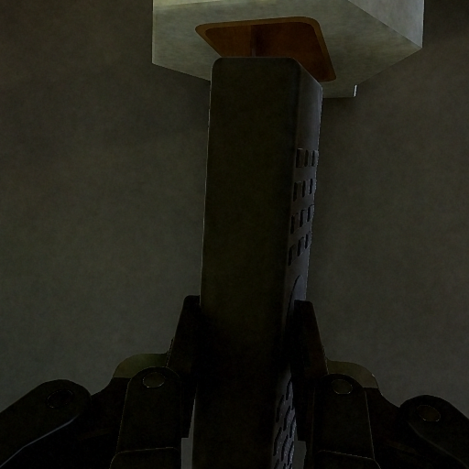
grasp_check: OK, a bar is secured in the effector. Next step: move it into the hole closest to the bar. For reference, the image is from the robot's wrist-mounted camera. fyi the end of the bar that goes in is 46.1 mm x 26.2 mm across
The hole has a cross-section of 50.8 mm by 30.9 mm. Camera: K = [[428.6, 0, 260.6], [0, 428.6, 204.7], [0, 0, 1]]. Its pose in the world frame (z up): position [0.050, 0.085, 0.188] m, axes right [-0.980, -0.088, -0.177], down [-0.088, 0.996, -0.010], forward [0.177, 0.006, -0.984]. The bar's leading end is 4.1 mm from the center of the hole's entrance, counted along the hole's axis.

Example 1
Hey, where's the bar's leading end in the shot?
(274, 70)
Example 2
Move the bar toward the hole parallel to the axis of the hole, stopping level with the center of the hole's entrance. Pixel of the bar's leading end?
(274, 57)
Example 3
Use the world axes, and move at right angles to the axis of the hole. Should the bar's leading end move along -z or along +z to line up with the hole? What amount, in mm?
0.4 mm -z
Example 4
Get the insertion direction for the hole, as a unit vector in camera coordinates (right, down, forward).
[0.04, -1.00, 0.00]
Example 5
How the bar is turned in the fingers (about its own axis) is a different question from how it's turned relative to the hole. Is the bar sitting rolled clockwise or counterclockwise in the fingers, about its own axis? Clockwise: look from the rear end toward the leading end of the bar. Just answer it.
counterclockwise
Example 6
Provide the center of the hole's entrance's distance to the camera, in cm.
14.6 cm
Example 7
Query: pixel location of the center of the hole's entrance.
(275, 57)
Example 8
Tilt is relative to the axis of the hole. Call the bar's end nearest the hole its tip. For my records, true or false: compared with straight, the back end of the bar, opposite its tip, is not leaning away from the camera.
False
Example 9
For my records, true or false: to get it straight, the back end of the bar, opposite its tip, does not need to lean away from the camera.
True
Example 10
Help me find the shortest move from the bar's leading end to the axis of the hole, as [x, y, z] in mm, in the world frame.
[-0.2, 0.0, -0.4]
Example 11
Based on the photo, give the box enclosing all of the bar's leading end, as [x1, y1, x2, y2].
[212, 54, 322, 82]
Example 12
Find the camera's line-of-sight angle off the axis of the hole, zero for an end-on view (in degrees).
71
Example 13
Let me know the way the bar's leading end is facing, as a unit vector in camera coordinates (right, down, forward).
[0.07, -0.99, -0.13]
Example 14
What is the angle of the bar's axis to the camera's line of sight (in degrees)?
80
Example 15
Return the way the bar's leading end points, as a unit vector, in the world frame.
[0.00, -0.99, 0.12]
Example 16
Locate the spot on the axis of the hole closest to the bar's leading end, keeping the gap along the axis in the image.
(274, 70)
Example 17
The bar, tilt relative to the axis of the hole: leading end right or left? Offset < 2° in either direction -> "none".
none
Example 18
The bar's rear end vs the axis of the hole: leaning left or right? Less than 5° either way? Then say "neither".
neither
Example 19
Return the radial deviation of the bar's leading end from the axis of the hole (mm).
0.4
